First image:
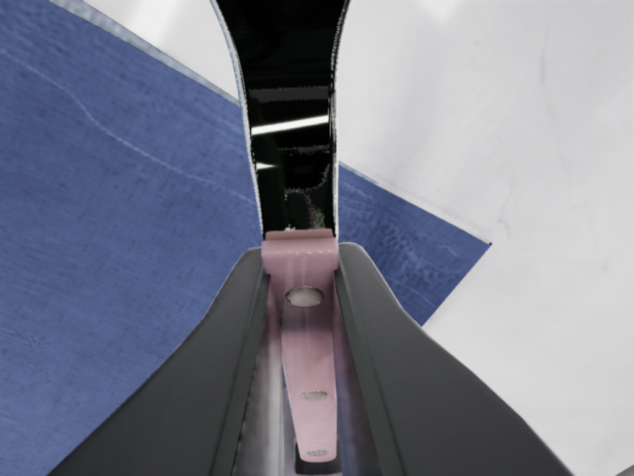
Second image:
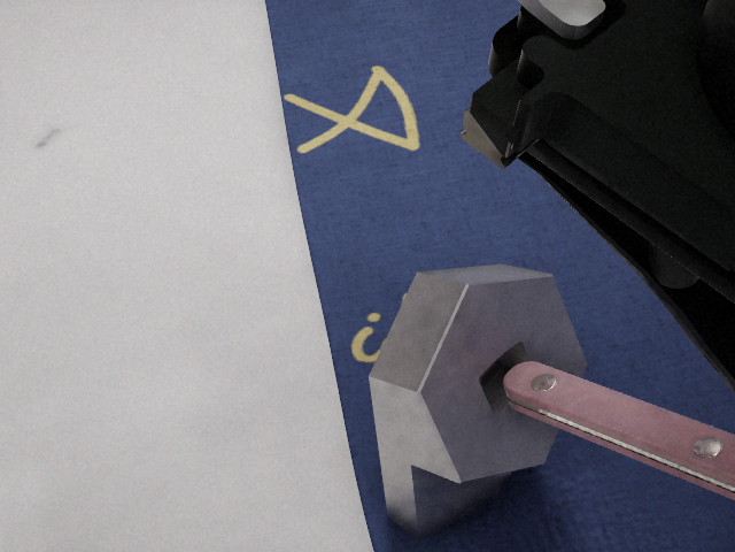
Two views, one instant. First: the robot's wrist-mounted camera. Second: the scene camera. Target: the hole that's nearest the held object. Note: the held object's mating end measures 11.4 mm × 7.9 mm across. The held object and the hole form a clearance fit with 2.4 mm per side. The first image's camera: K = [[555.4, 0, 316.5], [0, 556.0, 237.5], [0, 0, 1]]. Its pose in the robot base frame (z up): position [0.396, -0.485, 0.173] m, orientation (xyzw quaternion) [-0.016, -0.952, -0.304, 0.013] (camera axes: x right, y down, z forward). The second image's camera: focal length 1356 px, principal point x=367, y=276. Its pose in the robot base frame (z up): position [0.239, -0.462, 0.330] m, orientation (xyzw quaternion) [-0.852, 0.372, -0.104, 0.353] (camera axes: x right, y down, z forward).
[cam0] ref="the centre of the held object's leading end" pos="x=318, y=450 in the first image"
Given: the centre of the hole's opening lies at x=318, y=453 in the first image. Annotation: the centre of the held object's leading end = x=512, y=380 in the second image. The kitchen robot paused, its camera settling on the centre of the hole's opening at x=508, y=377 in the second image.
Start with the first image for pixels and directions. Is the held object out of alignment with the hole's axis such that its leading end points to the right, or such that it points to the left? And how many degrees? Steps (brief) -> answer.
Leading end at x=318, y=450
50 mm back along its center line: x=313, y=393
If it were straight, that would be at x=317, y=418
The difference has a component of 4.5 px to the left
At about 4.06 px/mm, that's 4.5 / 4.06 = 1.1 mm
Its back end leans asin(1.1 / 50) = 1° that way, so its leading end points to the right
=> 1 degree right

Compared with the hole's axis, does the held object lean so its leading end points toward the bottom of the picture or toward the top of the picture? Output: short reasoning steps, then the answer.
Leading end at x=318, y=450
50 mm back along its center line: x=313, y=393
If it were straight, that would be at x=317, y=418
The difference has a component of 25.2 px toward the top of the picture
At about 4.14 px/mm, that's 25.2 / 4.14 = 6.1 mm
Its back end leans asin(6.1 / 50) = 7° that way, so its leading end points toward the bottom of the picture
=> down

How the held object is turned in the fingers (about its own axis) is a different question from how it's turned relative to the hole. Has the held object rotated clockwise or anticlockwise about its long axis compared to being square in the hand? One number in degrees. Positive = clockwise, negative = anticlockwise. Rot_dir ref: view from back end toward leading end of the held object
2

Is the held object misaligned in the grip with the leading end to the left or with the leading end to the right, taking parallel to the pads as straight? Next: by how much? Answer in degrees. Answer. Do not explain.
0 degrees

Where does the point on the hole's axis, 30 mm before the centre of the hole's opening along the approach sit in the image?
x=318, y=436

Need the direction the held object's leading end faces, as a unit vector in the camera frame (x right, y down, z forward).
[0.03, 0.59, 0.80]

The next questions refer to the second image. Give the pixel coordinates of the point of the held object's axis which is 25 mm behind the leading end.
x=591, y=411

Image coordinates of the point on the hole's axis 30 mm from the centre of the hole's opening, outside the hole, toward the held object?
x=598, y=404

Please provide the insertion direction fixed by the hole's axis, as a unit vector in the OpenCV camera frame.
[-0.60, -0.14, 0.78]

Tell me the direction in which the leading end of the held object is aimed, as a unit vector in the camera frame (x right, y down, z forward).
[-0.66, -0.23, 0.72]

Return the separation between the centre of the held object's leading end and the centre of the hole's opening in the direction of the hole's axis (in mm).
1.0

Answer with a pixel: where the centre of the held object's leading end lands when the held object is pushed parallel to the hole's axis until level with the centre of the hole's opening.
x=509, y=379

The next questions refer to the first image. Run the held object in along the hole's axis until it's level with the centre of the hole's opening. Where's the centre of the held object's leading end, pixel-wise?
x=318, y=451

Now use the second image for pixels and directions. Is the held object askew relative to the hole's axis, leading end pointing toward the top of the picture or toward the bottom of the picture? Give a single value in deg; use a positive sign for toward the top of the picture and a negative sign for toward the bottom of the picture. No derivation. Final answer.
4

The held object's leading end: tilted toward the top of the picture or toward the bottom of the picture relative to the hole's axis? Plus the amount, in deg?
4 degrees up
